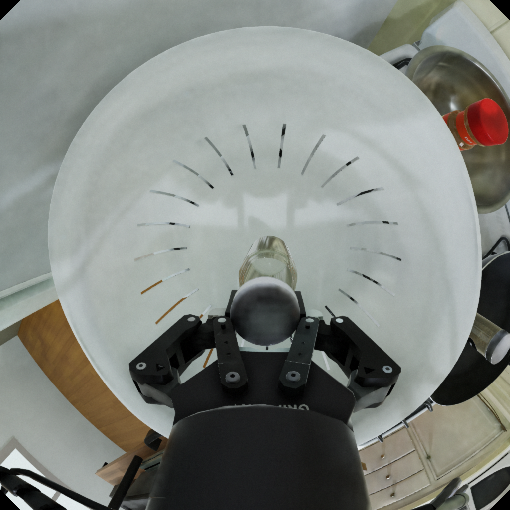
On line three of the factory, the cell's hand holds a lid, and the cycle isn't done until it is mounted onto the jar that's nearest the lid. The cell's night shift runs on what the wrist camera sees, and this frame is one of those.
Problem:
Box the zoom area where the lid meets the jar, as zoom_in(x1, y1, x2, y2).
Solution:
zoom_in(200, 210, 360, 370)
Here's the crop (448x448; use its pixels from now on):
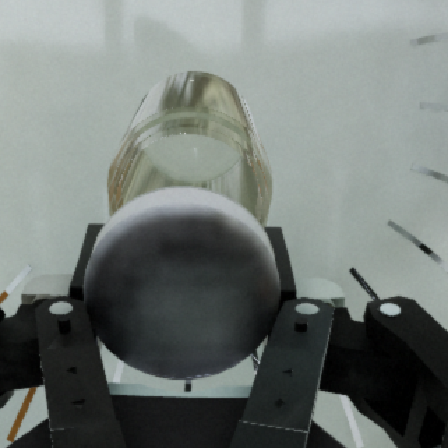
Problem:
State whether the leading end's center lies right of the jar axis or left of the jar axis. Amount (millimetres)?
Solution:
0.3 mm left
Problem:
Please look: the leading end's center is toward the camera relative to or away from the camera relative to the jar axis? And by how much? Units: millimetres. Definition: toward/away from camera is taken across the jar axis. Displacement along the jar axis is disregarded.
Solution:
16.2 mm away
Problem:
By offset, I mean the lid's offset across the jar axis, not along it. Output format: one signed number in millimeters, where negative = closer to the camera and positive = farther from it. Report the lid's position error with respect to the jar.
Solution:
16.2
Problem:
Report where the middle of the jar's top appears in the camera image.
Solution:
(188, 206)
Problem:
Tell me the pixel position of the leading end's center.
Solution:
(182, 274)
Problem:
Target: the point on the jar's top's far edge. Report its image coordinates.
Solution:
(183, 280)
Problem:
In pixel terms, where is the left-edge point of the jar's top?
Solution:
(107, 200)
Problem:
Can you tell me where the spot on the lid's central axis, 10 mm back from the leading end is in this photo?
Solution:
(181, 291)
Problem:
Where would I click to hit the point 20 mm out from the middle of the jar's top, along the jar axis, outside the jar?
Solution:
(186, 236)
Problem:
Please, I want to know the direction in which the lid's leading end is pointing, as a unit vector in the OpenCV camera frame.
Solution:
[0.06, -0.18, 0.98]
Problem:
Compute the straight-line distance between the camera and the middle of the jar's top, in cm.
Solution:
15.9 cm
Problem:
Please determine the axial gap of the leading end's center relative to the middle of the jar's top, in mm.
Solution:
3.5
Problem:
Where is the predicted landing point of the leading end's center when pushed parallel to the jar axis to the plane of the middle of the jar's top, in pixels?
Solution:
(183, 268)
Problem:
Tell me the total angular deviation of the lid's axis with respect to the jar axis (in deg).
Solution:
2
